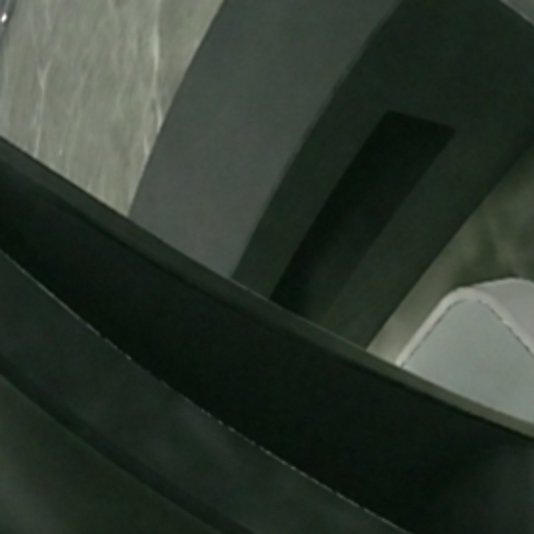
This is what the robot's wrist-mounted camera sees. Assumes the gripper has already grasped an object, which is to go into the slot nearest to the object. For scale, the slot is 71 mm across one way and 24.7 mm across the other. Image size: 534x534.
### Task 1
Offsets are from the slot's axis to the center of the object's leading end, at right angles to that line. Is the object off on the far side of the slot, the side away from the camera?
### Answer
Yes

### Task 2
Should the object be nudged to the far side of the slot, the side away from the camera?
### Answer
No
